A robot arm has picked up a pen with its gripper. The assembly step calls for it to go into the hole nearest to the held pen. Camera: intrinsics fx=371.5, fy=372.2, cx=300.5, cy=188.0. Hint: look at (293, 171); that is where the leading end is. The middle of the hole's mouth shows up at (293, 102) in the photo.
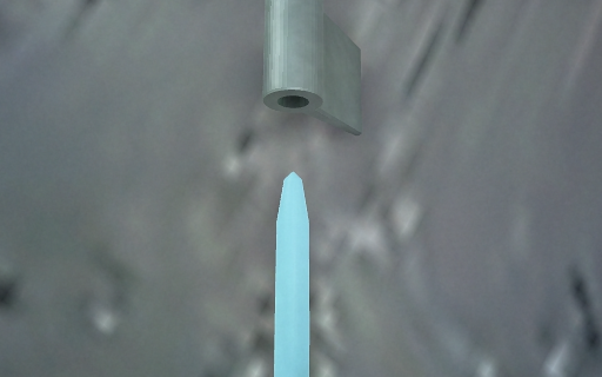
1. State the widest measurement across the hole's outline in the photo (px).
32 px

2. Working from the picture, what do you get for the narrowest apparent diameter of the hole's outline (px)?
12 px

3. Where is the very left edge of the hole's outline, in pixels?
(276, 101)

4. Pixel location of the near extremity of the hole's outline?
(293, 95)

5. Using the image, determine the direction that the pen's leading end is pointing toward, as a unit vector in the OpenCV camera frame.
[0.01, -1.00, 0.07]

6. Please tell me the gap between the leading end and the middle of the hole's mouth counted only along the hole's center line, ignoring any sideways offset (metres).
0.0198 m

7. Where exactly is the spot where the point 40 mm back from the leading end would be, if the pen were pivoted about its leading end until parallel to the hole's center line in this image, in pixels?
(290, 337)

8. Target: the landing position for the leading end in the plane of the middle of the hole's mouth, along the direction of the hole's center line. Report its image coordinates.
(294, 96)

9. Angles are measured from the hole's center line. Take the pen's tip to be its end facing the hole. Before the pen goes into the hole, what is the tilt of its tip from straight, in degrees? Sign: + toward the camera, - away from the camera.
+5°

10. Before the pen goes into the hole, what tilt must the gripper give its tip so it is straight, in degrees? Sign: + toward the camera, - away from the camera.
-5°

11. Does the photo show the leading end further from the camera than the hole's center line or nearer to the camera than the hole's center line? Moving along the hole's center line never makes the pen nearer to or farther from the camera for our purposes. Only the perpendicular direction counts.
nearer

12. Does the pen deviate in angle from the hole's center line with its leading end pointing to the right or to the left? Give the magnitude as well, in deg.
0°
